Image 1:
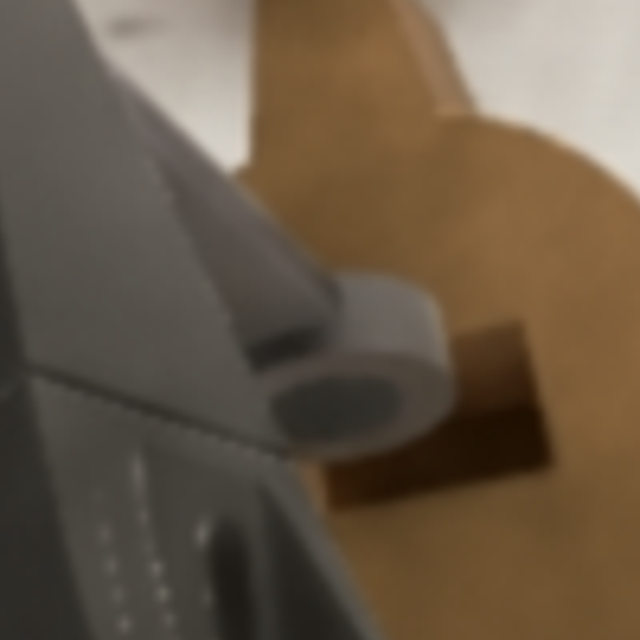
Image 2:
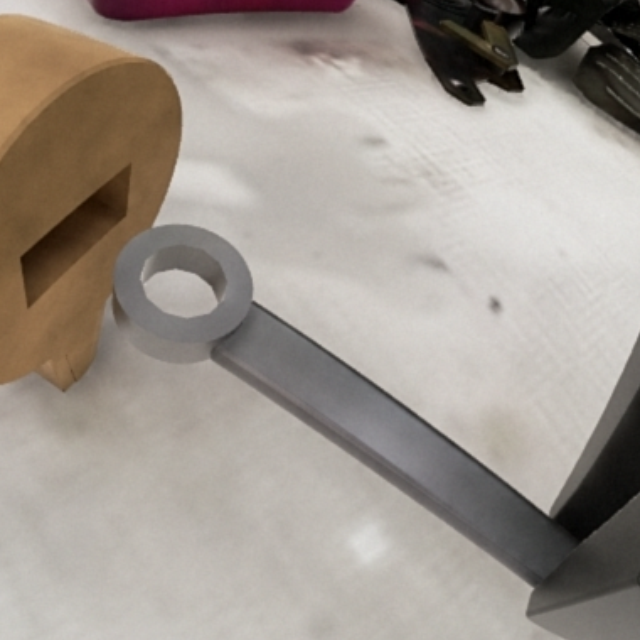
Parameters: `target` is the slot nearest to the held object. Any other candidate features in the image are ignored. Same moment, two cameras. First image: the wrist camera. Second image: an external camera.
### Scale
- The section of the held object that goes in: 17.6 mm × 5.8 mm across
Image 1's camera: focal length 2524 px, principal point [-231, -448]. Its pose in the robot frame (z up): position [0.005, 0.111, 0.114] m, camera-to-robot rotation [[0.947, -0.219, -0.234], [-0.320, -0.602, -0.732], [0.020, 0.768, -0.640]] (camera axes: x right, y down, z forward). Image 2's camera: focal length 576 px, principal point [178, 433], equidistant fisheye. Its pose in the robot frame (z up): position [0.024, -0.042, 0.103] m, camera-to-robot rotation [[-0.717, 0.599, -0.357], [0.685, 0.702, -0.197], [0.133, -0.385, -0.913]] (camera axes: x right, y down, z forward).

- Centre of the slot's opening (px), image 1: [392, 424]
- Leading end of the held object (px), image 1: [371, 413]
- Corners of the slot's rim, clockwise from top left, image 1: [241, 384], [522, 319], [555, 467], [262, 528]
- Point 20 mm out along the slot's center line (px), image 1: [293, 337]
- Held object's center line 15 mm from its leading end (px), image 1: [286, 339]
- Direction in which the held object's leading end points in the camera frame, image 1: [0.54, 0.56, 0.62]
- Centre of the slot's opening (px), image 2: [79, 233]
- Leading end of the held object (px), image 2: [125, 257]
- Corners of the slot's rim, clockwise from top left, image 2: [19, 257], [131, 161], [126, 215], [27, 309]
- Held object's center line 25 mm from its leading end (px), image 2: [289, 360]
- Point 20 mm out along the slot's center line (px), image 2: [199, 305]
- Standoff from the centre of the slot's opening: 8.7 mm
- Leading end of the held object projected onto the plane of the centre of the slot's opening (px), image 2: [73, 227]
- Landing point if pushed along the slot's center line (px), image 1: [412, 450]
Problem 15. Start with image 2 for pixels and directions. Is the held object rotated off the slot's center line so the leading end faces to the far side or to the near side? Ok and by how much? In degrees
3° to the near side
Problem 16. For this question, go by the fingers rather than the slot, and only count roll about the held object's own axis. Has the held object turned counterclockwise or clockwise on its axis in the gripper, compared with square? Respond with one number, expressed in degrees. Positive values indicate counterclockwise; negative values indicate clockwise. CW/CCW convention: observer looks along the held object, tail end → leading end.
9
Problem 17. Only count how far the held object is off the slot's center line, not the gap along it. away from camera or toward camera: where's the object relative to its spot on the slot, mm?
toward camera, 2.5 mm
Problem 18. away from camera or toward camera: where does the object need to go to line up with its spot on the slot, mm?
away from camera, 2.5 mm
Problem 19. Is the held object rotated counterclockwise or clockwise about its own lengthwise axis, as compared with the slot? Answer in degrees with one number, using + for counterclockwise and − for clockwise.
4
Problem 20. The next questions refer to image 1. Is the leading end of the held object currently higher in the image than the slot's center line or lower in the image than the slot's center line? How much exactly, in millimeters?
2.2 mm lower
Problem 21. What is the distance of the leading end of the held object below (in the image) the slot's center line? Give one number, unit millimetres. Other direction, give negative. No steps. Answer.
2.2
